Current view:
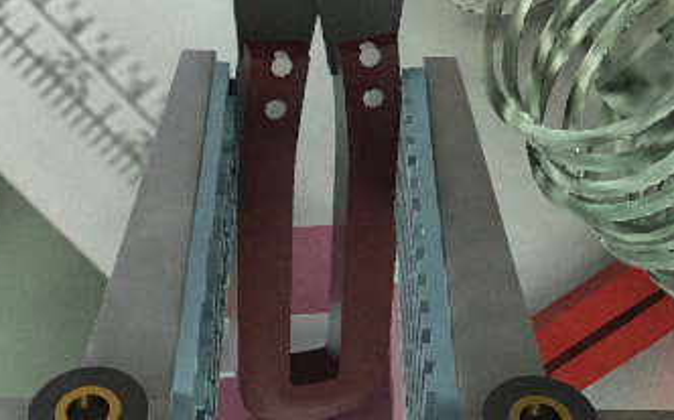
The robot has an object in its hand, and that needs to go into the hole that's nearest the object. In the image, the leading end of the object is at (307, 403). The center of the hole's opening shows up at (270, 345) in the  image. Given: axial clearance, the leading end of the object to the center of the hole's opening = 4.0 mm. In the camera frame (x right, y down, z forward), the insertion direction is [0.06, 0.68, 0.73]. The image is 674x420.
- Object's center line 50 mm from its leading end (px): (315, 148)
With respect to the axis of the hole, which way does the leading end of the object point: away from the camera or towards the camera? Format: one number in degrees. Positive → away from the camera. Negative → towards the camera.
-16
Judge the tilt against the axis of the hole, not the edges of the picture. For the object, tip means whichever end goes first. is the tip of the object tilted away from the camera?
no
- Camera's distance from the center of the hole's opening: 23.3 cm
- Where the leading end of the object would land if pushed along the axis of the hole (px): (309, 415)
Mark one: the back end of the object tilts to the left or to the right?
right
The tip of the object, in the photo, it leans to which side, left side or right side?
left
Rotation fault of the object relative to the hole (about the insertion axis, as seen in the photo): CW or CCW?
CCW
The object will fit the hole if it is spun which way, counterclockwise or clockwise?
clockwise
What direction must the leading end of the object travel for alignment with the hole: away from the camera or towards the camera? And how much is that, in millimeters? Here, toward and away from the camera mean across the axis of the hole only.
Away, 14 mm
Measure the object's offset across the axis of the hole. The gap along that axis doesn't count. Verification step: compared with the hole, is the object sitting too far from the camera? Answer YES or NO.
NO
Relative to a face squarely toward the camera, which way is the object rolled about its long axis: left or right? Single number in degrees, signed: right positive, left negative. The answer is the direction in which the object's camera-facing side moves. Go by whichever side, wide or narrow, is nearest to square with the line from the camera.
15
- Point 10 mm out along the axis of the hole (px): (264, 314)
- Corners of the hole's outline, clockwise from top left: (199, 324), (344, 317), (345, 366), (195, 373)
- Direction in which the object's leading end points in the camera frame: [-0.04, 0.87, 0.49]
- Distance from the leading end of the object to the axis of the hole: 15 mm
